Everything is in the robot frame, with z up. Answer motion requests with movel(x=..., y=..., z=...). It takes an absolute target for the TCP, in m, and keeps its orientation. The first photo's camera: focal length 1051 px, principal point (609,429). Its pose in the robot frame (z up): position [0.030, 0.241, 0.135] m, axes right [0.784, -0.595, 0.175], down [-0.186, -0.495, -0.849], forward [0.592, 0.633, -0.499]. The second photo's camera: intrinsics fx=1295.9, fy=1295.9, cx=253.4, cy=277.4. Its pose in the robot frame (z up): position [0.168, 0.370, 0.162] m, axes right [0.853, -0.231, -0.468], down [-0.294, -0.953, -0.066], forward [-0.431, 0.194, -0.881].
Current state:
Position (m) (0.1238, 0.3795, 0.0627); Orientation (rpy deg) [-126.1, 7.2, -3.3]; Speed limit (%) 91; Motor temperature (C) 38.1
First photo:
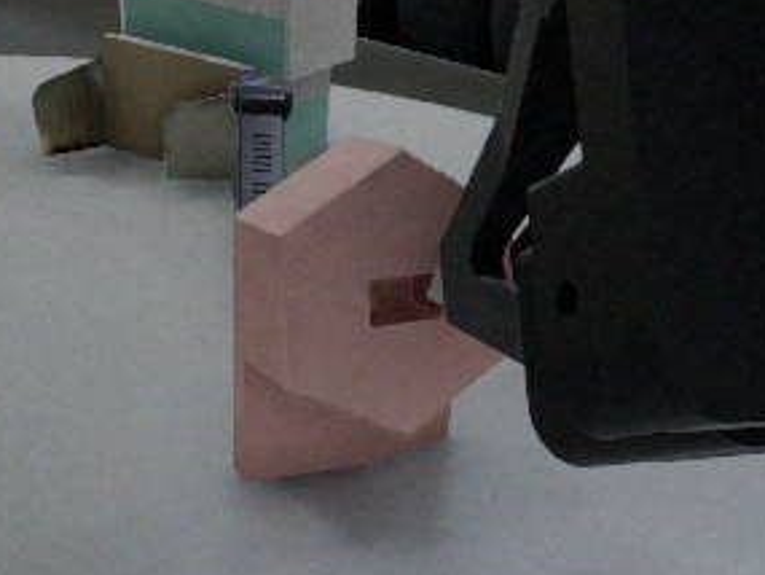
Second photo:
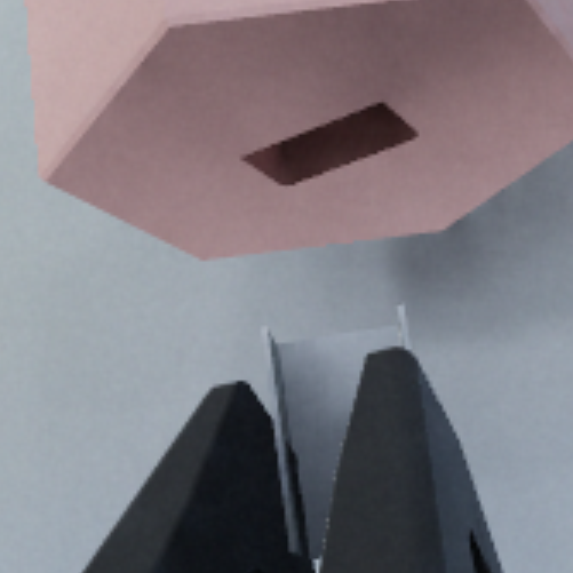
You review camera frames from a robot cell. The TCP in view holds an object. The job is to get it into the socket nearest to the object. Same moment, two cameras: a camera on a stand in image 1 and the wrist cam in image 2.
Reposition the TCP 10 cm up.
movel(x=0.1238, y=0.3795, z=0.1627)
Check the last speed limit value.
91%
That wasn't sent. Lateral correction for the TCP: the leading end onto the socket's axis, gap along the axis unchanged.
movel(x=0.1239, y=0.3783, z=0.0571)
